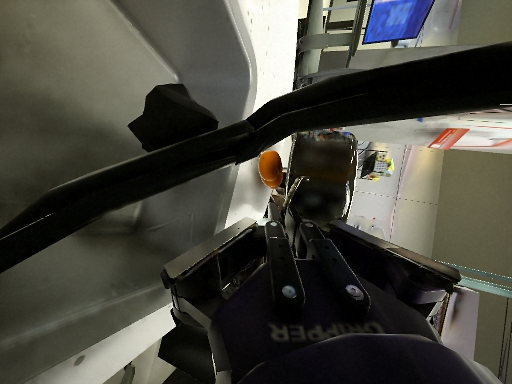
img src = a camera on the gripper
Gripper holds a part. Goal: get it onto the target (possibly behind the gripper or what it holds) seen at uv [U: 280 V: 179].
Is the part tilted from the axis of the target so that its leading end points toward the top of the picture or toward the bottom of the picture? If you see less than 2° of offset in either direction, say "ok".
Down
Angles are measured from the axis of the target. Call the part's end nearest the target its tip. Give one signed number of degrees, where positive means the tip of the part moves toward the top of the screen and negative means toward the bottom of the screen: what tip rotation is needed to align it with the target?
2.9
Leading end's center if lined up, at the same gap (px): (294, 181)
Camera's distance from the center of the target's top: 23.9 cm
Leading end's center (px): (294, 180)
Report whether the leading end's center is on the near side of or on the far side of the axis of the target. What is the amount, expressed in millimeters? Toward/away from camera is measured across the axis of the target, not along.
Can't tell exactly from this view: somewhere between 22.0 mm to the near side and 6.0 mm to the far side. I'd look again from closer, or from another side.
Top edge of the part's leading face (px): (301, 127)
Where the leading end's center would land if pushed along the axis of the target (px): (281, 177)
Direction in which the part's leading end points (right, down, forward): [-0.94, -0.13, 0.32]
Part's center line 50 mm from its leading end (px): (337, 184)
